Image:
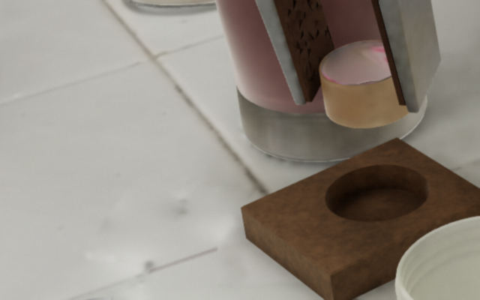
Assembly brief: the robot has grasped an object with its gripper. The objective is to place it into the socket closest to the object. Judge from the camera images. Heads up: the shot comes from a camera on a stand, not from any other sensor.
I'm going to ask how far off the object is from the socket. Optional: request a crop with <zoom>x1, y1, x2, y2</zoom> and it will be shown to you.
<zoom>190, 10, 480, 300</zoom>
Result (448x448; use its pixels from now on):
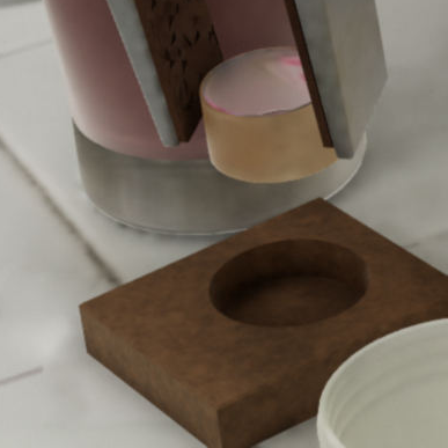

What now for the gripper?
Swing the object's back end 3° farther from the camera, pivoting on its bottom. Shift the object 0.2 cm left and 0.4 cm closer to the camera. Then push it straight in.

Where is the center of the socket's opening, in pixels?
(290, 281)

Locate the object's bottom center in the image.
(281, 143)

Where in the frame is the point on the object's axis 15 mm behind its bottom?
(271, 85)

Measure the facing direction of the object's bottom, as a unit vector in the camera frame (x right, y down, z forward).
[0.18, 0.83, 0.53]

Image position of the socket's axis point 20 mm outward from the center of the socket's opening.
(280, 205)

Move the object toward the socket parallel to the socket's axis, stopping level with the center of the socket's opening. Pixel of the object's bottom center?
(298, 272)

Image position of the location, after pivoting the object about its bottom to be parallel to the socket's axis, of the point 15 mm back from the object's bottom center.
(273, 83)
